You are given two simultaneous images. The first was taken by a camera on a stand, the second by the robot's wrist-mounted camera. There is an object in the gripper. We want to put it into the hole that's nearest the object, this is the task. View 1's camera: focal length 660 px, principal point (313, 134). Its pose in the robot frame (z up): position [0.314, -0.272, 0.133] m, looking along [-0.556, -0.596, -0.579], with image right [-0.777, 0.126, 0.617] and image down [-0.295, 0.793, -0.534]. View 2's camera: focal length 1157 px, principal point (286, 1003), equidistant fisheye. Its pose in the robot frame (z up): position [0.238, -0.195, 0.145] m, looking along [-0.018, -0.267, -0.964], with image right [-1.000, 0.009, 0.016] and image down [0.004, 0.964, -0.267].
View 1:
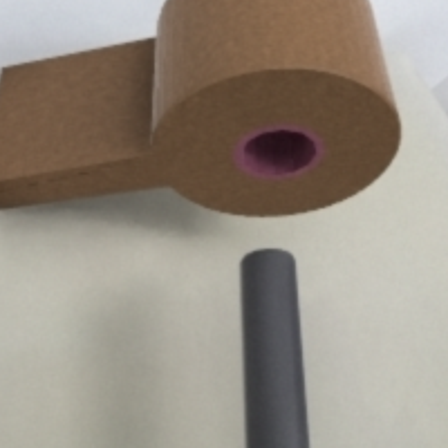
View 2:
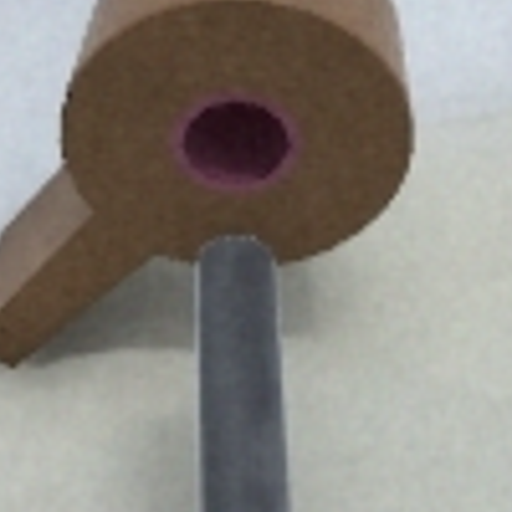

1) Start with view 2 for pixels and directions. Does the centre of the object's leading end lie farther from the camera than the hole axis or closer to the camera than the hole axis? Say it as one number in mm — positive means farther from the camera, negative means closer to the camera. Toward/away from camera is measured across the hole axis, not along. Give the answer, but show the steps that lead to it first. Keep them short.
View 2: leading end at (235, 257), hole at (235, 143)
View 1: leading end at (267, 255), hole at (279, 153)
Let g be the gap along the axis, d the offset away from view 2's camera, and s the offset to the right in view 2
s ≈ 1.1 mm
In view 2 it looks 16.7 mm out along the axis: 0.53 g + 0.85 d = 16.7
In view 1 it looks 19.6 mm out along the axis: 0.81 g + 0.43 d + 0.4 s = 19.6
Solving: g = 19.8 mm, d = 7.3 mm
=> 7.3
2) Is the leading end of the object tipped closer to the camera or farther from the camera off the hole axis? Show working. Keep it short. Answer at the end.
If it were straight, the object would be seen about 38° from end-on
It's seen about 44° from end-on
Its rear end leans 44 - 38 = 6° farther from the camera, so its leading end points closer to the camera
=> closer
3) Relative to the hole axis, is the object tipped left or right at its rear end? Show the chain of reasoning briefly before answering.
Leading end at (235, 257)
30 mm back along its center line: (241, 417)
If it were straight, that would be at (226, 400)
The difference has a component of 17.0 px right
At about 8.06 px/mm, that's 17.0 / 8.06 = 2.1 mm
Its rear end leans asin(2.1 / 30) = 4° that way, so its leading end points left
=> right
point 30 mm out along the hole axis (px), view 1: (292, 288)
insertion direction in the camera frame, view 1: [-0.11, -0.79, 0.61]
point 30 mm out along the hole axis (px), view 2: (226, 259)
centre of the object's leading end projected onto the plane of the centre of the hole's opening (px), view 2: (240, 182)
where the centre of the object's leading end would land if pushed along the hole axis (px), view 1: (260, 172)
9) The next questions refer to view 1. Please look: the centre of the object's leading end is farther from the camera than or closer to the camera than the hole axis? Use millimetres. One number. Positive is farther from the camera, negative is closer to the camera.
6.2
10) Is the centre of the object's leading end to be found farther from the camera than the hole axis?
yes
